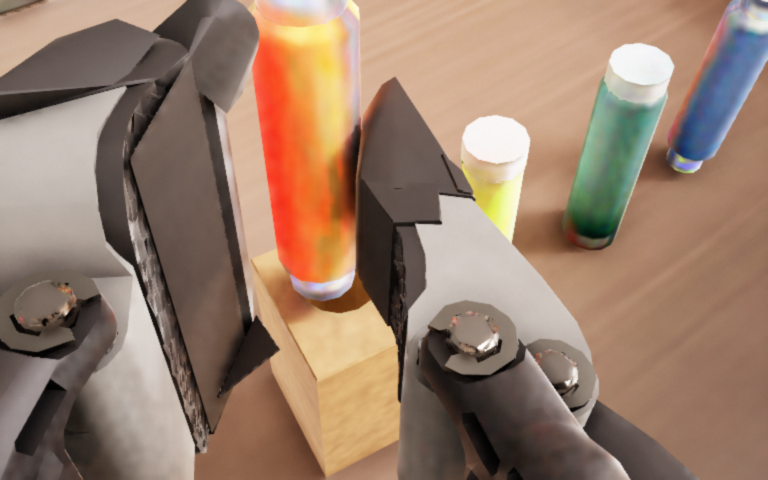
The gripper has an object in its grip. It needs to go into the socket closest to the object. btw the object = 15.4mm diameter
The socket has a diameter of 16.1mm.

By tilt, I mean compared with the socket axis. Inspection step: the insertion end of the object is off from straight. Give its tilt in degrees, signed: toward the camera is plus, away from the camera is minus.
5°
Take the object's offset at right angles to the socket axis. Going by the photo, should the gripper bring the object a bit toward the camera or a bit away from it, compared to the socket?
A bit away from the camera, 3.1 mm.
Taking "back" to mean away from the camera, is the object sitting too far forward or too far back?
too far forward
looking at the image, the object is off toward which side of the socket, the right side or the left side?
the left side
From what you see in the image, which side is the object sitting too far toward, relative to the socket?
The left
